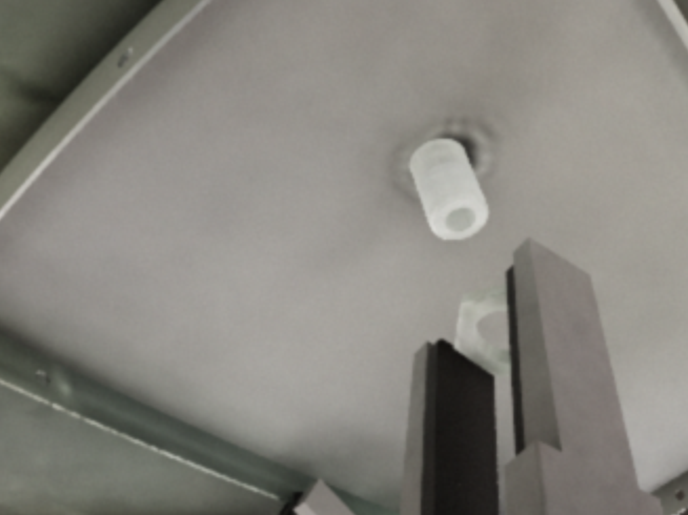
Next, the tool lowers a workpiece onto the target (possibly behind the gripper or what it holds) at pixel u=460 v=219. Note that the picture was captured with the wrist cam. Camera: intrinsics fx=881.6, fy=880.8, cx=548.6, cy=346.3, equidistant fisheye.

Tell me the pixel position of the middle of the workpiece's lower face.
(508, 324)
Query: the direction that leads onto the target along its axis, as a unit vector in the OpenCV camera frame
[-0.32, -0.75, 0.58]
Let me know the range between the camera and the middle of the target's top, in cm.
15.9 cm
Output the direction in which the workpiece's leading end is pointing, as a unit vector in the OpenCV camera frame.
[0.07, -0.63, 0.78]
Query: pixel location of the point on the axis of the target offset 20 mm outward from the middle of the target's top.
(490, 299)
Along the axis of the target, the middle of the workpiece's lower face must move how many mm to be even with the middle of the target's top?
19.7 mm
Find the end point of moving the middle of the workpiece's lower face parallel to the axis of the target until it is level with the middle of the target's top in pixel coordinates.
(478, 247)
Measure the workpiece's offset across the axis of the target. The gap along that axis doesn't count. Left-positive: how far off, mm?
-1.2 mm
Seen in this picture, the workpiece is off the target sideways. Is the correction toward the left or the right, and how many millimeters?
Toward the left, 1.2 mm
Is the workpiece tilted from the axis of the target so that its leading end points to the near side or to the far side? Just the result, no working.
Far side
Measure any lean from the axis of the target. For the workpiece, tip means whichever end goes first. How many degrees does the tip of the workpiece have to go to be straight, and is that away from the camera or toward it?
18°, toward the camera
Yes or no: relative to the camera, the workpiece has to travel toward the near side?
Yes
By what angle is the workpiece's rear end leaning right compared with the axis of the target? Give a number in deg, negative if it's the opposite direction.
-18
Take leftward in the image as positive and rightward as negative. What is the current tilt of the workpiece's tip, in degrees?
-18°
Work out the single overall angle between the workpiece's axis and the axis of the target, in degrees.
26
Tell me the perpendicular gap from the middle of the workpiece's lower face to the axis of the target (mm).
8.5
